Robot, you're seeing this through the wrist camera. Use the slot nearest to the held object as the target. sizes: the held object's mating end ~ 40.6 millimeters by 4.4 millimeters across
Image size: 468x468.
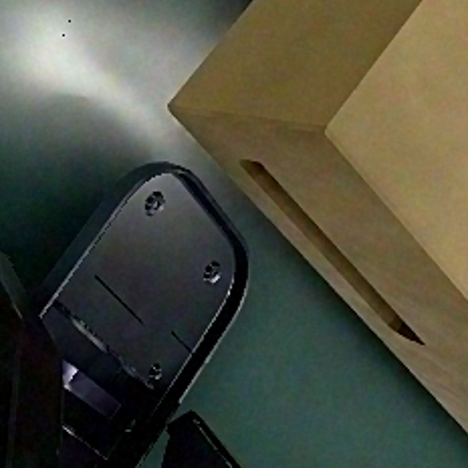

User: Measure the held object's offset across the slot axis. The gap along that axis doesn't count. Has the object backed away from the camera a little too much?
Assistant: Yes
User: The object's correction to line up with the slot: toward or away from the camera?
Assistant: Toward
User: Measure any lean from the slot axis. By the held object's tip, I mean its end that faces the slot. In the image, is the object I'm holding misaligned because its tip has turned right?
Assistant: No
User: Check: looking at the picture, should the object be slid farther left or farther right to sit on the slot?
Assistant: Farther right
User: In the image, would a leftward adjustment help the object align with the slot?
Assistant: No
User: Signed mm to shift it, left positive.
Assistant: -18.6 mm
